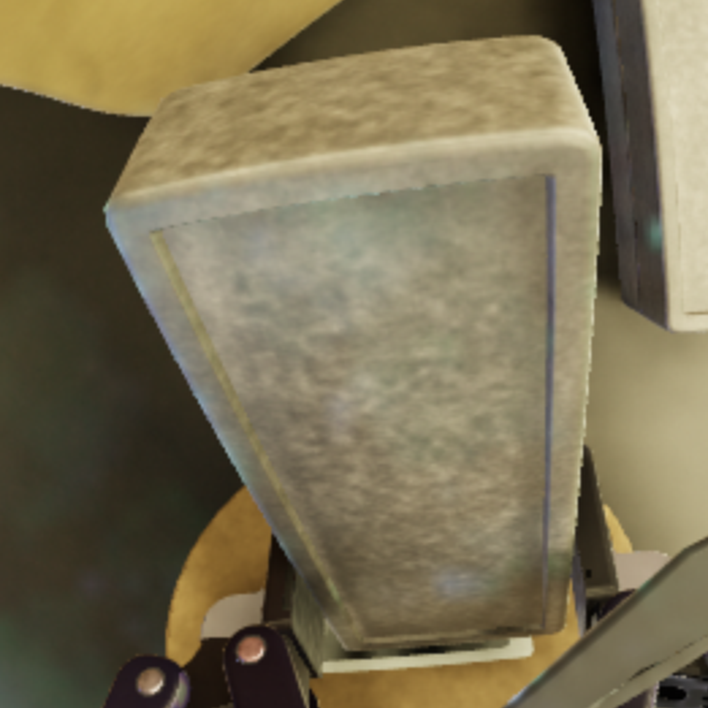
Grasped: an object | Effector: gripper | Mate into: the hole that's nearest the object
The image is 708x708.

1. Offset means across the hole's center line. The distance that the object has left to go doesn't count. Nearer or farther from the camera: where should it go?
farther
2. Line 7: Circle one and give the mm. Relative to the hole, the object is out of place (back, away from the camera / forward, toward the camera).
Forward, toward the camera, 3.4 mm
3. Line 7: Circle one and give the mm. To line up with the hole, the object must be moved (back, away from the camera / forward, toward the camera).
Back, away from the camera, 3.4 mm
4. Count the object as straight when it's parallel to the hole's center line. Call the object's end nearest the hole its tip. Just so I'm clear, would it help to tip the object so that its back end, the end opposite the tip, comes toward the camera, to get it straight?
No
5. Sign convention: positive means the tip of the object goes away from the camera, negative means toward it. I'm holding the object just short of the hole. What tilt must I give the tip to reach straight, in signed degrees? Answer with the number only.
-4
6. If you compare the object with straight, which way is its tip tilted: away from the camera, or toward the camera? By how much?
Away from the camera, 4 degrees
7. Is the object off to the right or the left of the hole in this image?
The right
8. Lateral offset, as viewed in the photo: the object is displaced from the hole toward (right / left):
Right
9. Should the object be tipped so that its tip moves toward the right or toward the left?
Its tip should move toward the left.
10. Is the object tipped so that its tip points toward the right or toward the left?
Its tip points toward the right.
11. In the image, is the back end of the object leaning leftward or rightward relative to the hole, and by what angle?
Leftward, 2°
